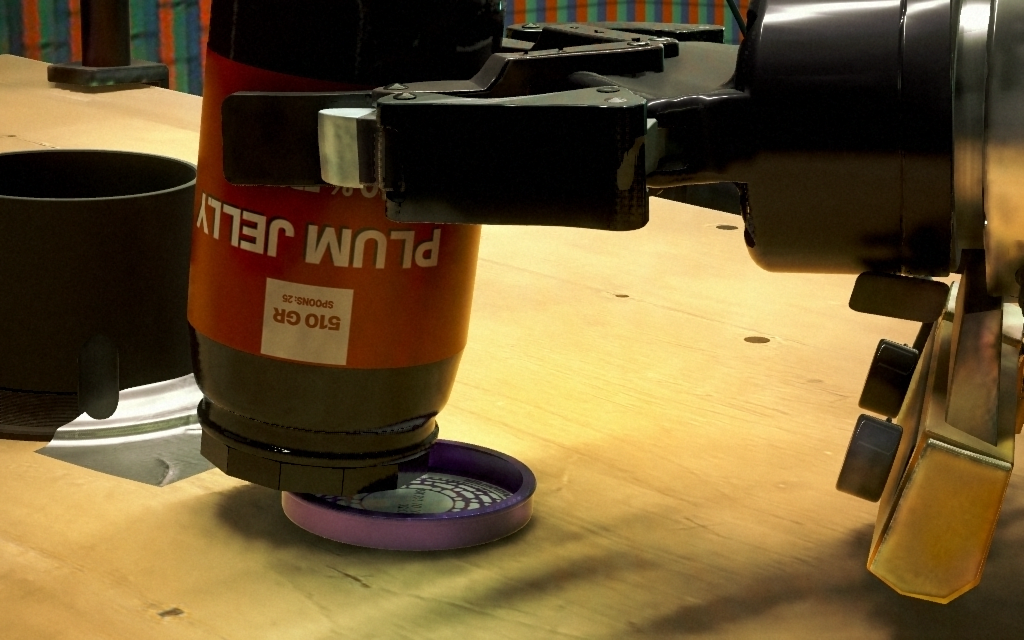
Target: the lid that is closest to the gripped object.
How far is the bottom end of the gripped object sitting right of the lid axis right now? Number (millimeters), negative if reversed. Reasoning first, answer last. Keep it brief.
Lower end at (315, 455), lid at (408, 476)
Gap along the axis ≈ 5.6 mm
Pushed straight in, it lands at (315, 475)
Its miss has a component of 93.3 px left
Scale that way ≈ 3.86 px/mm
Offset = 93.3 / 3.86 = 24.2 mm
Answer: -24.2
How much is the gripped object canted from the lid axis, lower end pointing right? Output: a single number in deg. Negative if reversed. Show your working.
Lower end at (315, 455)
50 mm back along its center line: (333, 269)
If it were straight, that would be at (317, 267)
The difference has a component of 16.8 px right
At about 3.97 px/mm, that's 16.8 / 3.97 = 4.2 mm
Its upper end leans asin(4.2 / 50) = 5° that way, so its lower end points left
Answer: -5
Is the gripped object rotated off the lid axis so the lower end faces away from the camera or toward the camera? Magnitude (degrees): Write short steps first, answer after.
Lower end at (315, 455)
50 mm back along its center line: (333, 269)
If it were straight, that would be at (317, 267)
The difference has a component of 1.1 px toward the camera
At about 0.94 px/mm, that's 1.1 / 0.94 = 1.2 mm
Its upper end leans asin(1.2 / 50) = 1° that way, so its lower end points away from the camera
Answer: Away, 1 degree
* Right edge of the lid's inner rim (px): (523, 477)
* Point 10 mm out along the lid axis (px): (409, 439)
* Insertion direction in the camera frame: [-0.03, 0.97, 0.26]
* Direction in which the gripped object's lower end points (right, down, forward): [-0.12, 0.96, 0.27]
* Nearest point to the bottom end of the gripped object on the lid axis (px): (408, 455)
